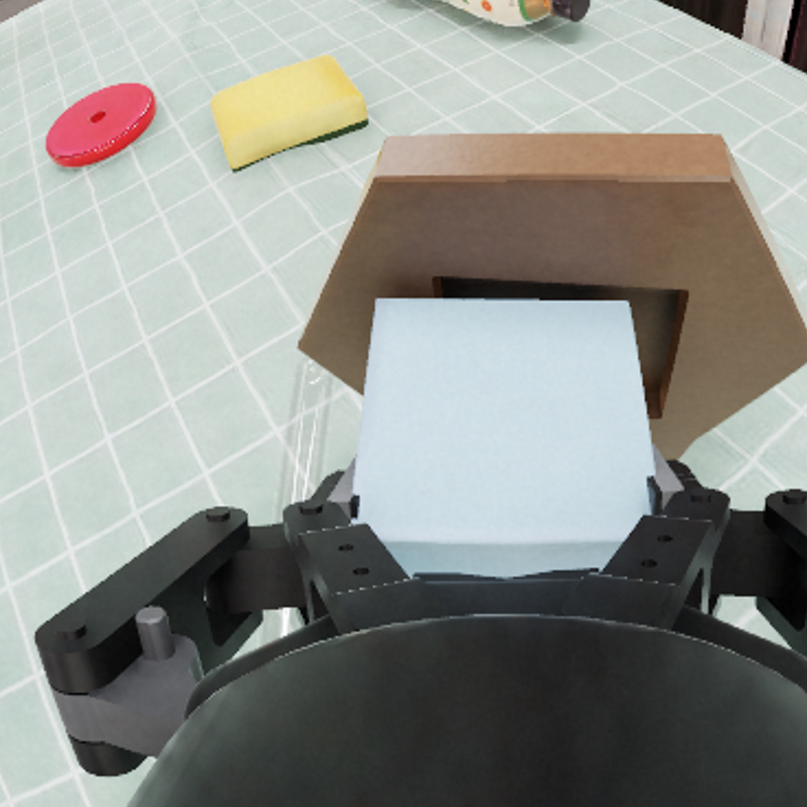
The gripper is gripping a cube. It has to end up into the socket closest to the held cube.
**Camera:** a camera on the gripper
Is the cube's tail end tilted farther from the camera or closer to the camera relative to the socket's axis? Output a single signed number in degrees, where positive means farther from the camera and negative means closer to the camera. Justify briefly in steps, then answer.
Leading end at (502, 373)
50 mm back along its center line: (503, 527)
If it were straight, that would be at (487, 530)
The difference has a component of 3.1 px closer to the camera
At about 1.31 px/mm, that's 3.1 / 1.31 = 2.4 mm
Its tail end leans asin(2.4 / 50) = 3° that way, so its leading end points farther from the camera
=> -3
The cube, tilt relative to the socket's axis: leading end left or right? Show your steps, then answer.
Leading end at (502, 373)
50 mm back along its center line: (503, 527)
If it were straight, that would be at (487, 530)
The difference has a component of 15.2 px right
At about 3.84 px/mm, that's 15.2 / 3.84 = 4.0 mm
Its tail end leans asin(4.0 / 50) = 5° that way, so its leading end points left
=> left
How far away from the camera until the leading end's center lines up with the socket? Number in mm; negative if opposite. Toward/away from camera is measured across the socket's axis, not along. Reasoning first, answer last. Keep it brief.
Leading end at (502, 373), socket at (555, 358)
Gap along the axis ≈ 4.1 mm
Pushed straight in, it lands at (503, 362)
Its miss has a component of 7.0 px farther from the camera
Scale that way ≈ 1.87 px/mm
Offset = 7.0 / 1.87 = 3.7 mm
=> -3.7
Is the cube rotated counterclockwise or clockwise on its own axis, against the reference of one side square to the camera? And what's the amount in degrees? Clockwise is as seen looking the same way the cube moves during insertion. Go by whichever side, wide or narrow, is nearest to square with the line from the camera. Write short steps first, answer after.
Across its leading end, its midline runs from (385, 376) to (619, 368)
Square to the camera, that would run from (384, 373) to (619, 371)
So it's rolled about 2° counterclockwise
=> counterclockwise, 2°
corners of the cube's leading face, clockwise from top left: (362, 296), (631, 286), (610, 430), (403, 436)
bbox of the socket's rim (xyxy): [418, 277, 692, 419]
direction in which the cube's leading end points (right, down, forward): [0.01, -0.71, 0.71]
